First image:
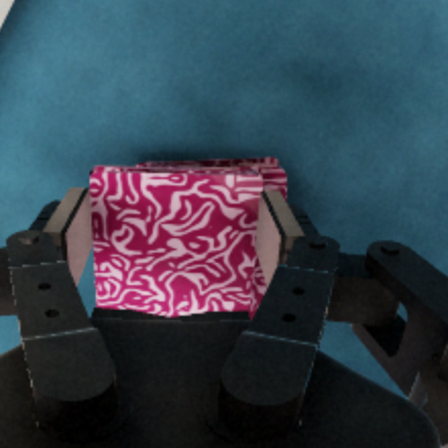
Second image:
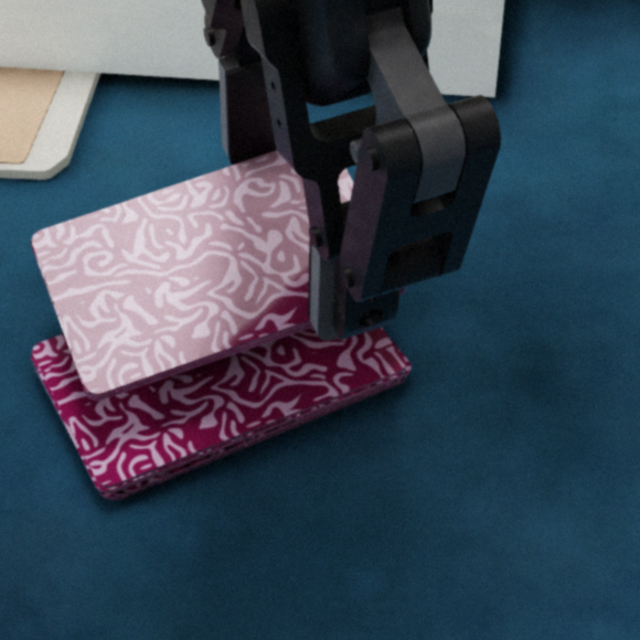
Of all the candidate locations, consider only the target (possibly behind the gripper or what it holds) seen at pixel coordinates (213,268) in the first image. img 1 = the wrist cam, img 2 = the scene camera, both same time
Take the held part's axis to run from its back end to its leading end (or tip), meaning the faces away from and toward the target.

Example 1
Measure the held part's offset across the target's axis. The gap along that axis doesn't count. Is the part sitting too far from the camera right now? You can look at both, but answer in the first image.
No
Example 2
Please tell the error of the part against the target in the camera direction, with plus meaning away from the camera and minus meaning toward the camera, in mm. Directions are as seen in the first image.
-4 mm
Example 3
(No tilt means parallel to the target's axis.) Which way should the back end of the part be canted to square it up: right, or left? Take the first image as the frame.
It should be canted left.
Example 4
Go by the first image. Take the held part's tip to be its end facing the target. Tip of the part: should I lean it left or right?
Right.
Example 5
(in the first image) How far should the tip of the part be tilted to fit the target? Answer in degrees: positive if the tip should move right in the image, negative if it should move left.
+10°
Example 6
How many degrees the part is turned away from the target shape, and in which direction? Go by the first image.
5° clockwise
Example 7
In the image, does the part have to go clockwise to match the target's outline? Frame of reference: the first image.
No.
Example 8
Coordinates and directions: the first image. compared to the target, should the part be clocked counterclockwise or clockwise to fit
counterclockwise
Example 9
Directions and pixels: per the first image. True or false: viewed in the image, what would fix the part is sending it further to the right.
True
